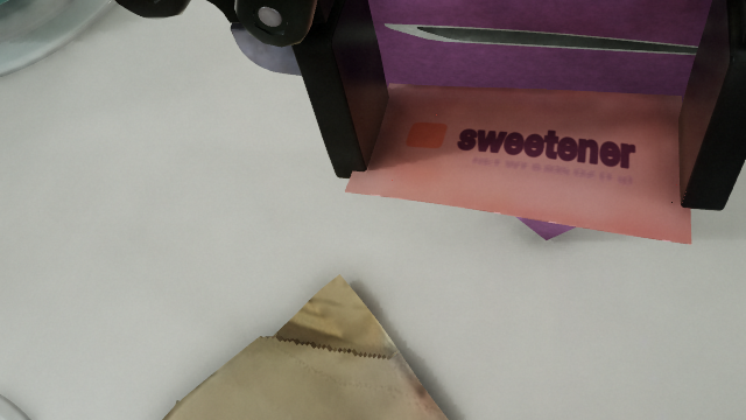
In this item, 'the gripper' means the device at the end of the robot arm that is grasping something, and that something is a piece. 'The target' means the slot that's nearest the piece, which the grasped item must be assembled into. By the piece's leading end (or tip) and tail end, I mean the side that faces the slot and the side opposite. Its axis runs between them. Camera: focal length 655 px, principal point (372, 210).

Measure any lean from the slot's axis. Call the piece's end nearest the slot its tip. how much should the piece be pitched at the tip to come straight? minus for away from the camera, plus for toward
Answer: +9.1°
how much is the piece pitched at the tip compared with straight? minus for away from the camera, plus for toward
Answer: -9.1°
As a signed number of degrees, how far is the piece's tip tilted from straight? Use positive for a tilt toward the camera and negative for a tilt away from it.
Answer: -9.1°
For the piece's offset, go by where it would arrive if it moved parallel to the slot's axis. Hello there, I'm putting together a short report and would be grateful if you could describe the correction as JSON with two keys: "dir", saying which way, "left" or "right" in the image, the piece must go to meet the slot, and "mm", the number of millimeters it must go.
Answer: {"dir": "right", "mm": 4.3}
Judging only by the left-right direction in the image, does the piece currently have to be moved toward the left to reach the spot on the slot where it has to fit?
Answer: No
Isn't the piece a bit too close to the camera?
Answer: Yes
